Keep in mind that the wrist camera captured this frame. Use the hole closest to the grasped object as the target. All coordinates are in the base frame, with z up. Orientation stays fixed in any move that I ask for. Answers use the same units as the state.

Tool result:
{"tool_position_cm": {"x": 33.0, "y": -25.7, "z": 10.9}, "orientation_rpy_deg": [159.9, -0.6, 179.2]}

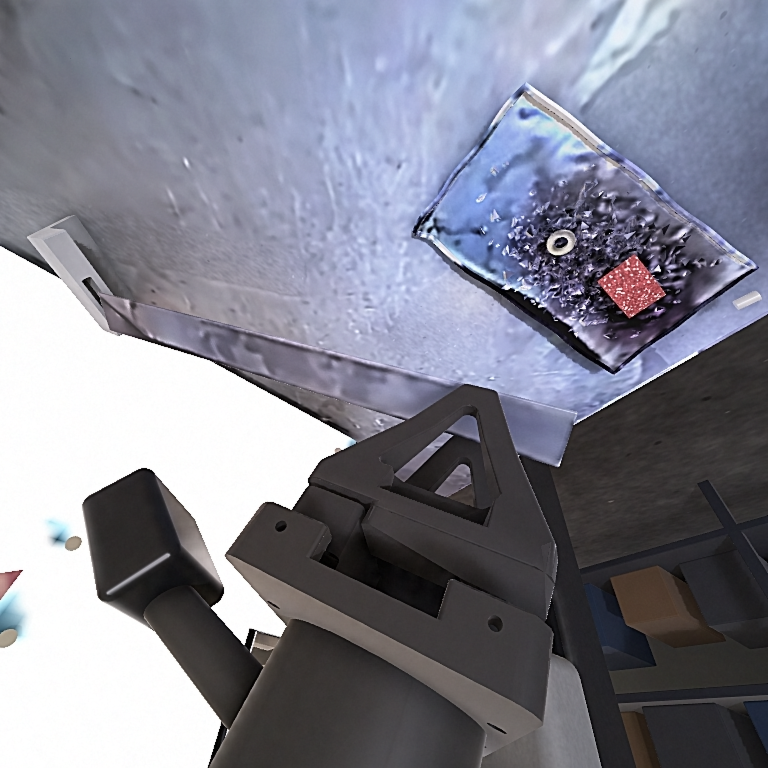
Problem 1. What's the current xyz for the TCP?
{"x": 33.0, "y": -25.7, "z": 10.9}
